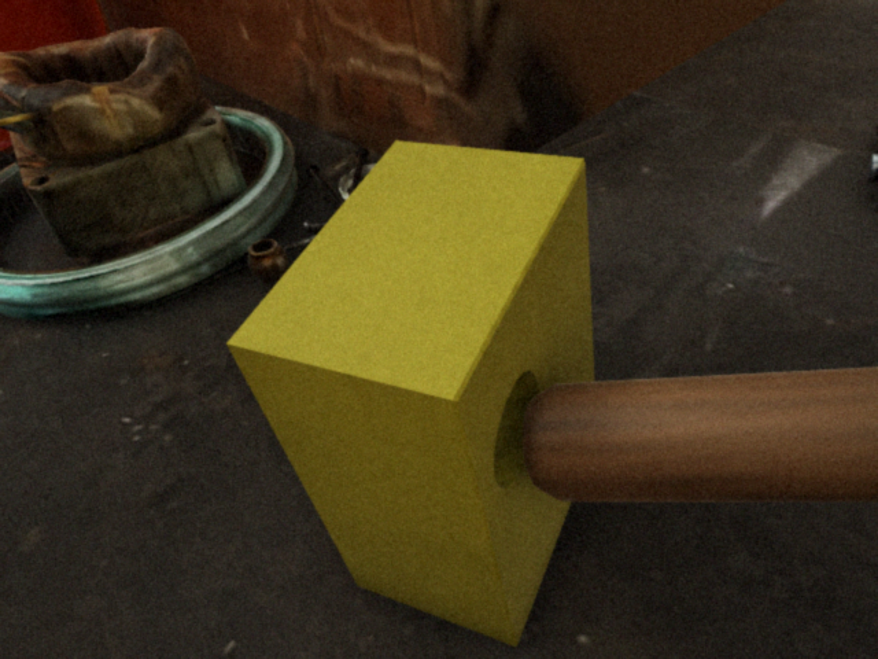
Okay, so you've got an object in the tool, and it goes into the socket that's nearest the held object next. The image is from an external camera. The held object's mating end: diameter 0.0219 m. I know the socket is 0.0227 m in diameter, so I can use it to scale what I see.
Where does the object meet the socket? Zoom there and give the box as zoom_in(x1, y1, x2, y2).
zoom_in(418, 199, 878, 659)
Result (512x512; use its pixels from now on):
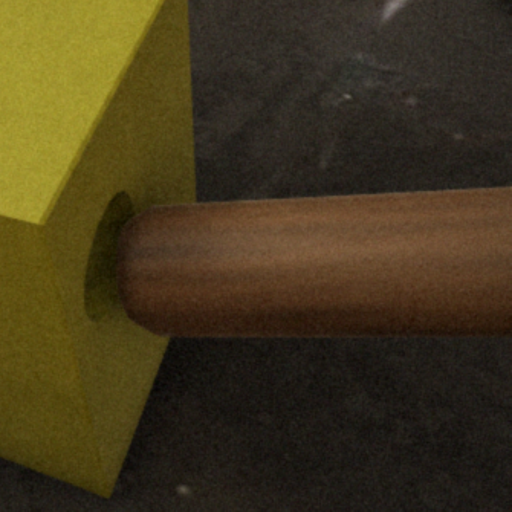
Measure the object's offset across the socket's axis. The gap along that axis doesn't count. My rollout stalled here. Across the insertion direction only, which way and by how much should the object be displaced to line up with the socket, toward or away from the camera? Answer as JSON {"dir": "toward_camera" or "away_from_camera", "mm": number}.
{"dir": "toward_camera", "mm": 3.0}
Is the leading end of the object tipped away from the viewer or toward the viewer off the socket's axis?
away
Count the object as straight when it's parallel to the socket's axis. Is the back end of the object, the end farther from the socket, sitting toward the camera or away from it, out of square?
Toward the camera
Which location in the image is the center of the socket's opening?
[110, 256]
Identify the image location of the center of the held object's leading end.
[130, 270]
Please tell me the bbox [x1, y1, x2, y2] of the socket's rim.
[84, 191, 133, 321]
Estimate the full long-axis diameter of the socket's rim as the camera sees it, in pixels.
134
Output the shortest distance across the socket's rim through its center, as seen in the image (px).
39
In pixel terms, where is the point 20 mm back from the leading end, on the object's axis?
[248, 268]
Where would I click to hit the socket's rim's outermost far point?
[127, 261]
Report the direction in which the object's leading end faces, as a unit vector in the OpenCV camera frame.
[-0.90, 0.09, 0.43]
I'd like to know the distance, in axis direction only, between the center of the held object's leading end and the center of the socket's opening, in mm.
3.3
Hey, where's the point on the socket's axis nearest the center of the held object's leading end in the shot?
[128, 261]
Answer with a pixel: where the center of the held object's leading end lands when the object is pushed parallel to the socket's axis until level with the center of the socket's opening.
[112, 266]
